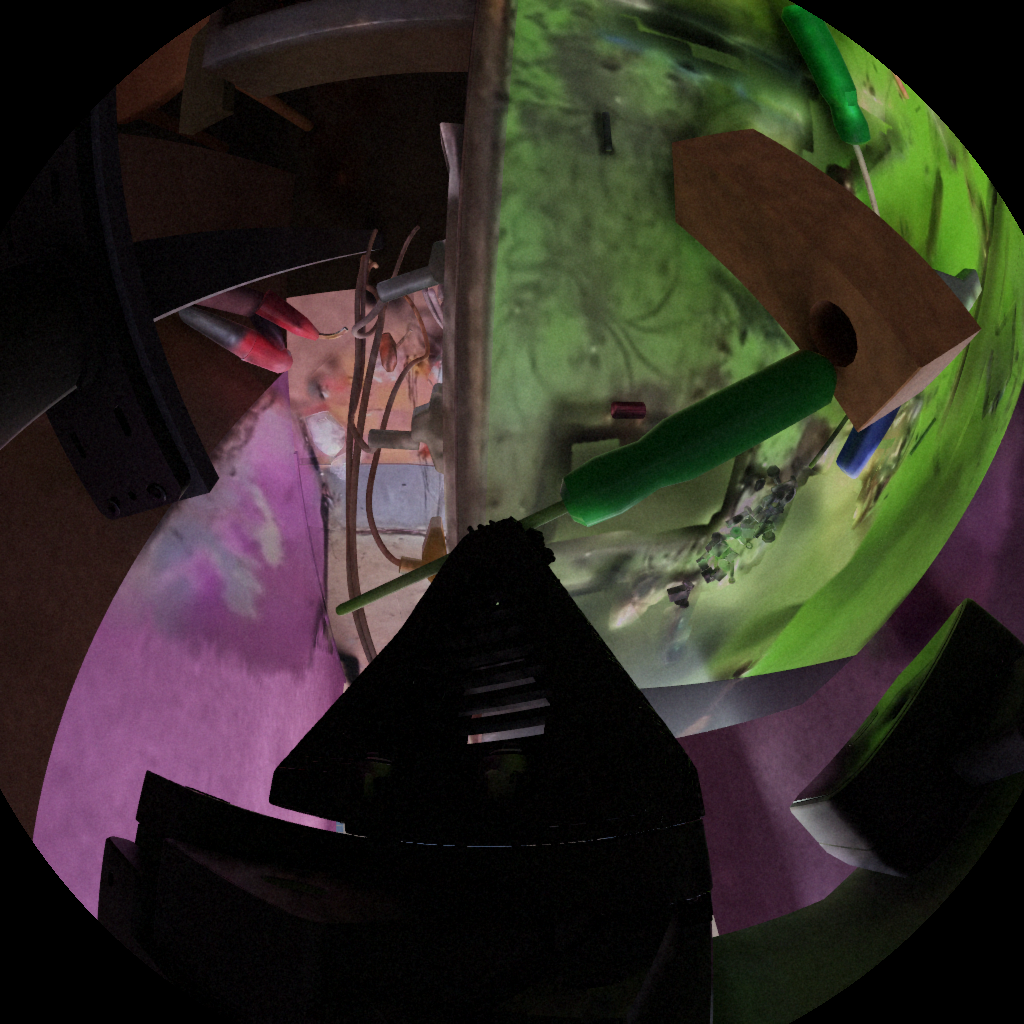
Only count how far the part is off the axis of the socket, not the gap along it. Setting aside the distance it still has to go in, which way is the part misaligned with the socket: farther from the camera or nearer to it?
Farther

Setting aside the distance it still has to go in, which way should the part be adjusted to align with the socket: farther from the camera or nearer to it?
Nearer

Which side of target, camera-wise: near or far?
Far.

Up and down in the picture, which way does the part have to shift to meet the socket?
Up

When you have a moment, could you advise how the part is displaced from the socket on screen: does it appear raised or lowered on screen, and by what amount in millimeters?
Lowered, 8 mm
